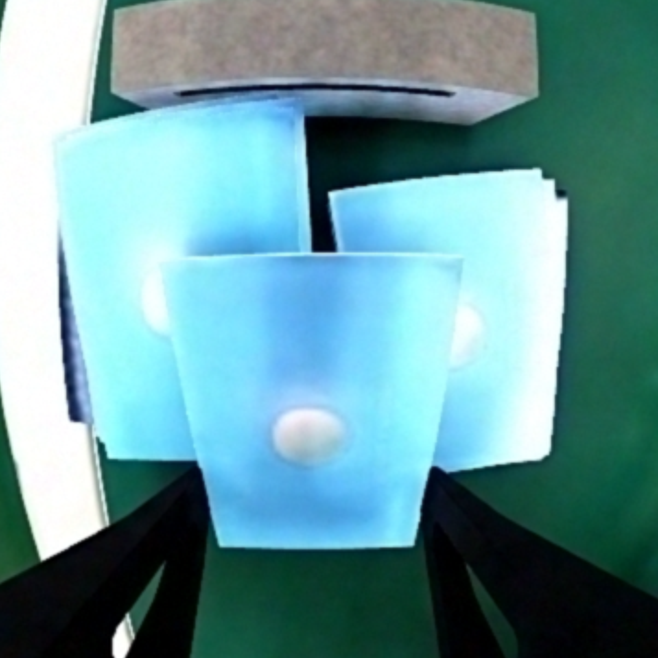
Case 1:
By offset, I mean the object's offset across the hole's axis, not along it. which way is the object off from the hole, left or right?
left
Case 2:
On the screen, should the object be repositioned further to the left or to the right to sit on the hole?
It should be repositioned further to the right.
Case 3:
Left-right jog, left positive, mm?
-0.7 mm
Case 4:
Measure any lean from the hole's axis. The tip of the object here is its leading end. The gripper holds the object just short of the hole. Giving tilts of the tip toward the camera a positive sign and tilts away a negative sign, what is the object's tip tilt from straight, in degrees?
+11°
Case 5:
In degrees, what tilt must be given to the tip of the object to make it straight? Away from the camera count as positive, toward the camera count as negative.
+11°
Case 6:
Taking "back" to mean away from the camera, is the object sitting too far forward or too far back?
too far forward
